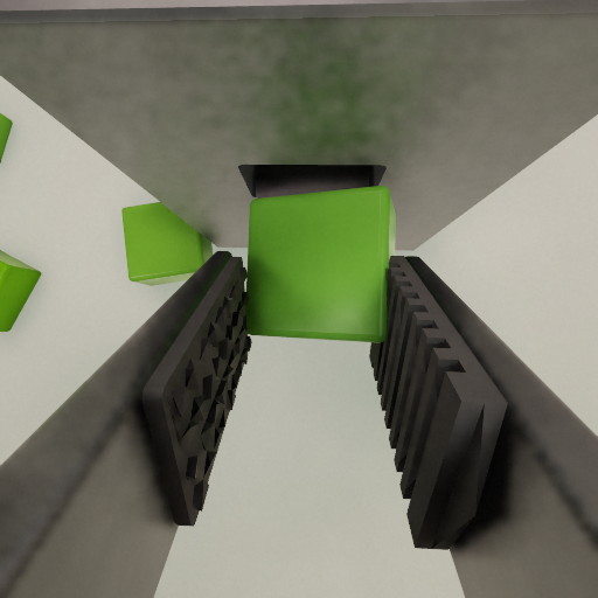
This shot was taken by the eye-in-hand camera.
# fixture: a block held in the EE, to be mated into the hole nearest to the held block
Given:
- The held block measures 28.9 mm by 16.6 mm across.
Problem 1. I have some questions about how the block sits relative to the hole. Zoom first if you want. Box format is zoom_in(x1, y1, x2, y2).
zoom_in(130, 80, 480, 430)
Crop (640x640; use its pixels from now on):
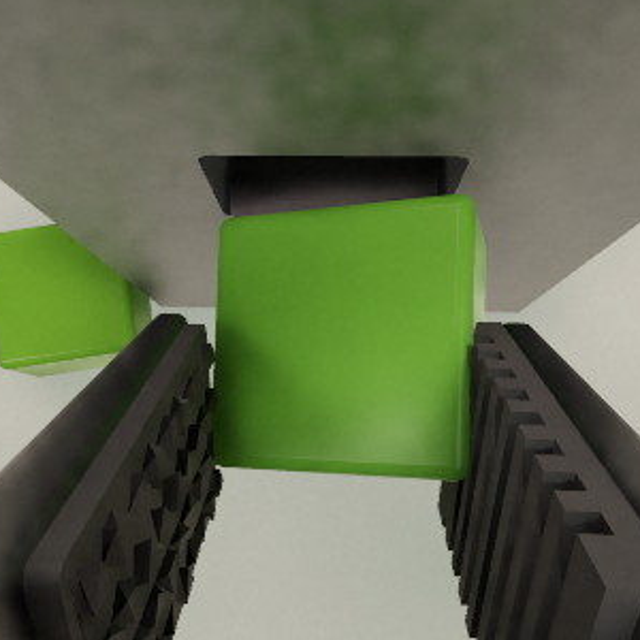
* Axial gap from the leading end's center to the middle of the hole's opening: 4.9 mm
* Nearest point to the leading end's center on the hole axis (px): [331, 229]
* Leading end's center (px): [356, 228]
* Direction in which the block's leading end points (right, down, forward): [0.03, -1.00, 0.05]
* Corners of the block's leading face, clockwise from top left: [215, 215], [474, 187], [487, 240], [274, 256]
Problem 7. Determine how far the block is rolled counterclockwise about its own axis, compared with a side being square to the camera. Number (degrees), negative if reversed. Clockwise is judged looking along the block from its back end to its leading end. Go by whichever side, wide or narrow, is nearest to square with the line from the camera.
+17
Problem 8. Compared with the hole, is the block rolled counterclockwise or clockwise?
Counterclockwise
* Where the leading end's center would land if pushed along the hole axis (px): [357, 188]
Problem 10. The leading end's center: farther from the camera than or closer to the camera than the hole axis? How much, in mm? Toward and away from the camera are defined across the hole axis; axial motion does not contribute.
Closer, 0.6 mm
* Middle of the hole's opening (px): [332, 190]
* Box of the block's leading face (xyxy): [215, 187, 487, 256]
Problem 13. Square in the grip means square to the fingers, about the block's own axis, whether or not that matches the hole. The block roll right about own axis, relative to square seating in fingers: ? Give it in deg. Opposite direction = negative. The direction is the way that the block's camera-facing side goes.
-19
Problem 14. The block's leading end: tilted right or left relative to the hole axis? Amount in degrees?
0°
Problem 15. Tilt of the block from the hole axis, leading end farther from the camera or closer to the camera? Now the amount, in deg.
Closer, 1°
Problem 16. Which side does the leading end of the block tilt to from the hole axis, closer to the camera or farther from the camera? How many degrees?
Closer, 1°
